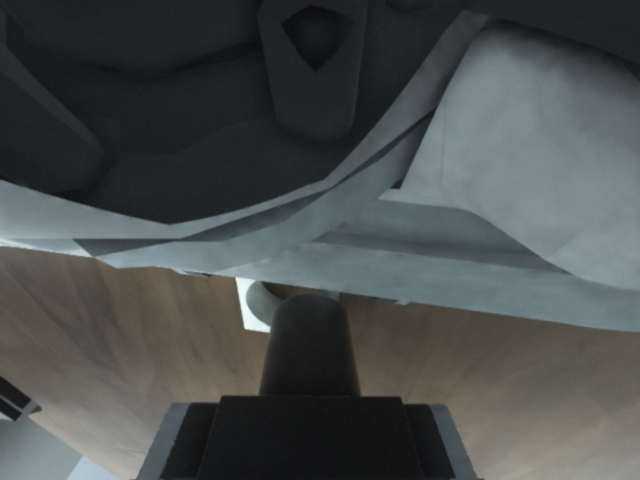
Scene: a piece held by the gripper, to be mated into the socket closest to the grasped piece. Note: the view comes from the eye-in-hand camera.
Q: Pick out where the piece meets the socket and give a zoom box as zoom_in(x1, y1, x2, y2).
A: zoom_in(160, 180, 460, 480)
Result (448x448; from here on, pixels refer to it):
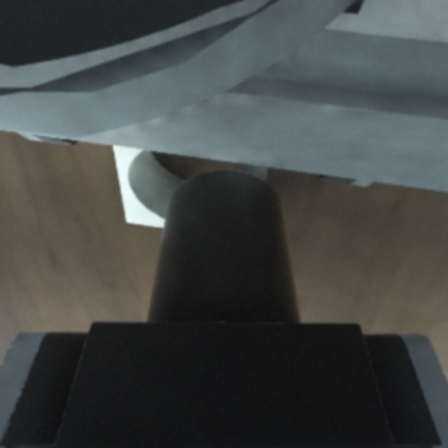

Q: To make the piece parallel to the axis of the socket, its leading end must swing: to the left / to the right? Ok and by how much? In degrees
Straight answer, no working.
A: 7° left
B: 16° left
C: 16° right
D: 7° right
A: D

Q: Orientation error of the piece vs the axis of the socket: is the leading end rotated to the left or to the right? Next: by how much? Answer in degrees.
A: 7° left

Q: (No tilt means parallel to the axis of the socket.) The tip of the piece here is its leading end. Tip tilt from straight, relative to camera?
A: 9° away from the camera.

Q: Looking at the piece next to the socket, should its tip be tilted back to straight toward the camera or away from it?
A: Its tip should be tilted back toward the camera.
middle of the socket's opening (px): (190, 189)
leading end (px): (225, 213)
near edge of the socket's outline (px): (198, 145)
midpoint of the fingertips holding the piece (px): (225, 342)
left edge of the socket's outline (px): (127, 174)
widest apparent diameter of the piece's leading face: 116 px
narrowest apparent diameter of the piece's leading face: 84 px
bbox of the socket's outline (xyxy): [128, 142, 252, 228]
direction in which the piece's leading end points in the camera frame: [-0.02, -0.49, 0.87]
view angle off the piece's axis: 47°
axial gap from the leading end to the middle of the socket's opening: 6.3 mm
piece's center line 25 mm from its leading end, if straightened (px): (209, 293)
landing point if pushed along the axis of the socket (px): (228, 197)
